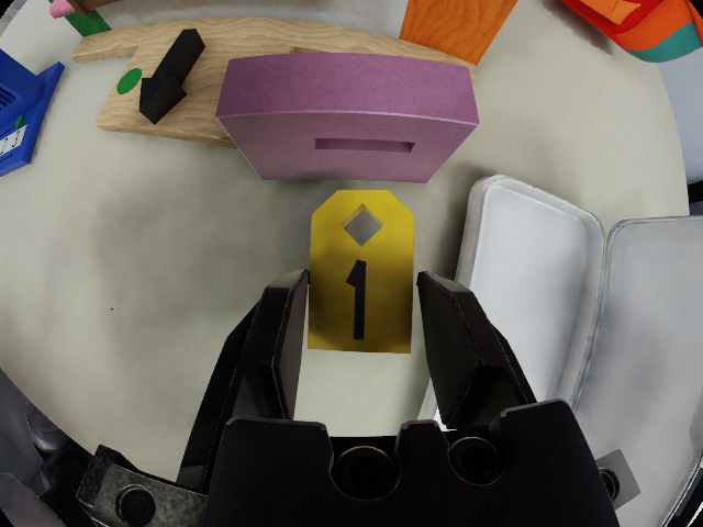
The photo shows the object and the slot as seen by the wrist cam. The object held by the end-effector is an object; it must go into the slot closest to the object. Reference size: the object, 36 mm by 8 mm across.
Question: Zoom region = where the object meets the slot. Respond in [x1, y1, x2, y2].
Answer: [260, 40, 610, 390]
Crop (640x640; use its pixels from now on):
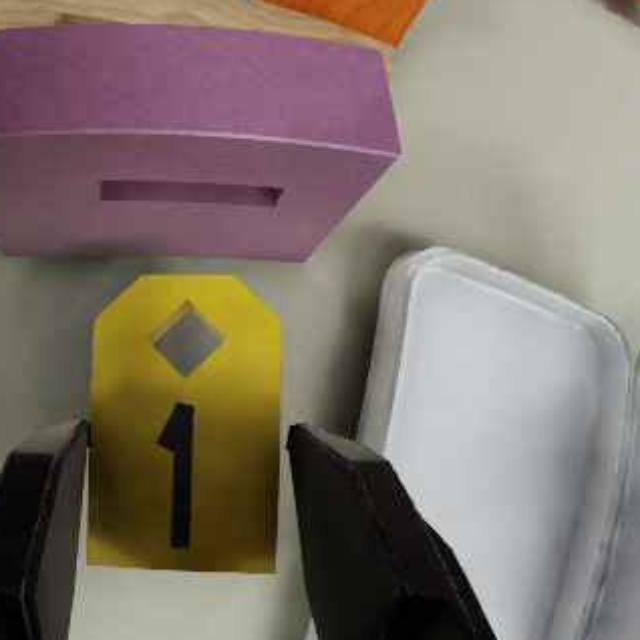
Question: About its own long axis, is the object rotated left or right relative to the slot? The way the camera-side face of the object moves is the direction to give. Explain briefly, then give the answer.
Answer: Across its leading end, its midline runs from (137, 280) to (241, 280)
Matched to the slot, that would run from (136, 277) to (240, 282)
So it's rolled about 9° left
Final answer: Left
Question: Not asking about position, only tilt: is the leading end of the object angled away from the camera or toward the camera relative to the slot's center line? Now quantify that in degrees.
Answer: Away, 1°
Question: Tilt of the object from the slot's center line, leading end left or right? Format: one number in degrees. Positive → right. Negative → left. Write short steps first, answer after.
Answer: Leading end at (188, 279)
50 mm back along its center line: (182, 532)
If it were straight, that would be at (186, 531)
The difference has a component of 4.1 px left
At about 5.16 px/mm, that's 4.1 / 5.16 = 0.8 mm
Its tail end leans asin(0.8 / 50) = 1° that way, so its leading end points right
Final answer: +1
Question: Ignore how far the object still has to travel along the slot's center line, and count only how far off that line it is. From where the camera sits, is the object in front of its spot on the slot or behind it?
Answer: behind
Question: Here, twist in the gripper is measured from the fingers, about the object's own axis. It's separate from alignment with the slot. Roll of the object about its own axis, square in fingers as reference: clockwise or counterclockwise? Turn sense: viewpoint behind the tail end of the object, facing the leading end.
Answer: Counterclockwise
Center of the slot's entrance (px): (190, 192)
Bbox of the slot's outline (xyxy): [96, 180, 284, 207]
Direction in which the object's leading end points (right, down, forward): [0.03, -1.00, 0.07]
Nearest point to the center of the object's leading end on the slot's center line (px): (190, 275)
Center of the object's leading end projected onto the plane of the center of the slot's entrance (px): (189, 198)
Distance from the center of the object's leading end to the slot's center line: 2.8 mm
